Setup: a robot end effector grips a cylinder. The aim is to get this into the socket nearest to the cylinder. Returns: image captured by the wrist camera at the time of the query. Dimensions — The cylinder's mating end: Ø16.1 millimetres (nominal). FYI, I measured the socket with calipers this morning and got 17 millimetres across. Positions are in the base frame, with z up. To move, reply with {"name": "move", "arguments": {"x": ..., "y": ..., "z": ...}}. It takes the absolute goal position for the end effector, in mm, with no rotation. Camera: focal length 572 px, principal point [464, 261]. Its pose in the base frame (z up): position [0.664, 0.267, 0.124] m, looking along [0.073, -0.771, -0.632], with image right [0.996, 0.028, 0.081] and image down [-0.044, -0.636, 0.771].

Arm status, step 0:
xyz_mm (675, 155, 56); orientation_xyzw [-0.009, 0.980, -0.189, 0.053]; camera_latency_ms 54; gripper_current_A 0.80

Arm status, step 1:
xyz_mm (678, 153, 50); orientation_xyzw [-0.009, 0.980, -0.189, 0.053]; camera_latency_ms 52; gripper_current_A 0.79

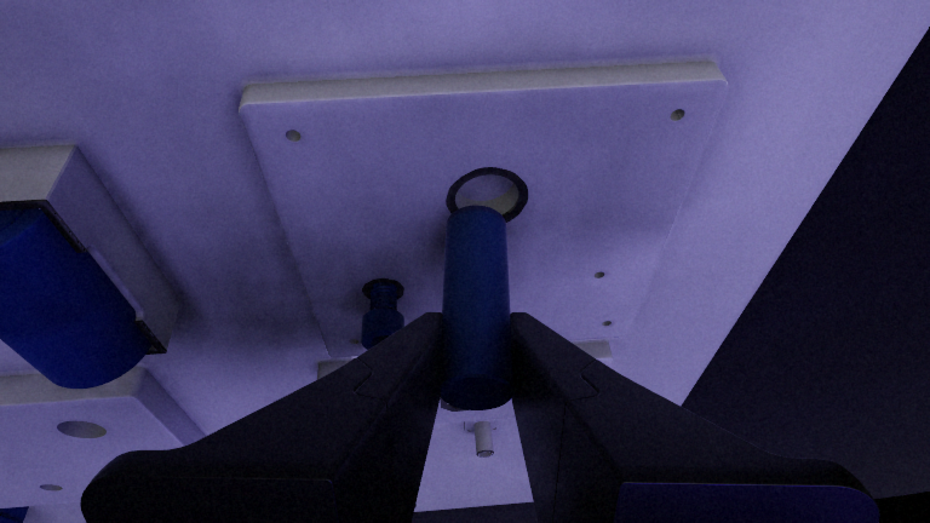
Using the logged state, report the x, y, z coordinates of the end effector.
(678, 153, 50)
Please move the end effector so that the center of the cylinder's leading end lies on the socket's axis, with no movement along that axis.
{"name": "move", "arguments": {"x": 681, "y": 158, "z": 50}}
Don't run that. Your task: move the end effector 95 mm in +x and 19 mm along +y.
{"name": "move", "arguments": {"x": 773, "y": 172, "z": 50}}
